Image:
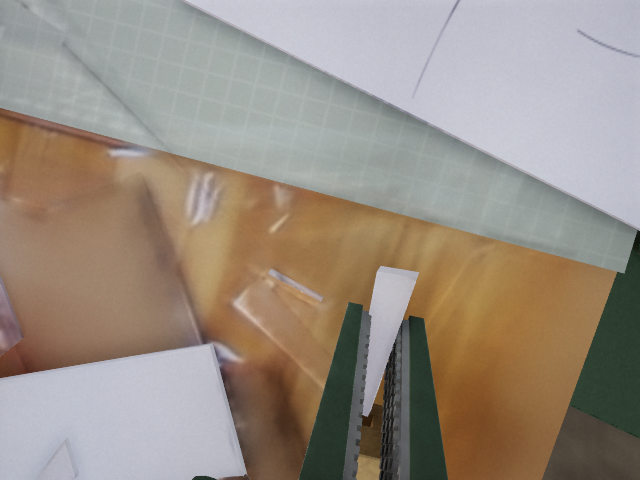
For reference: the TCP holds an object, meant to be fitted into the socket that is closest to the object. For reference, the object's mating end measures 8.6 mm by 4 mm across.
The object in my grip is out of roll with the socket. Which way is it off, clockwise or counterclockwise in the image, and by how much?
Clockwise, by 14°.

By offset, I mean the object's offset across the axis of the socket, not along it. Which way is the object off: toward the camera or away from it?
Away from the camera, 2.5 mm.

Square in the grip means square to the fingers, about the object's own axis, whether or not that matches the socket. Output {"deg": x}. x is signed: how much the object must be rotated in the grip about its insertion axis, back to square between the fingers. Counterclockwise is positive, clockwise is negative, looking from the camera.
{"deg": 14}

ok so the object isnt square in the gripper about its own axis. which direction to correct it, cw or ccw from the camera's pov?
ccw
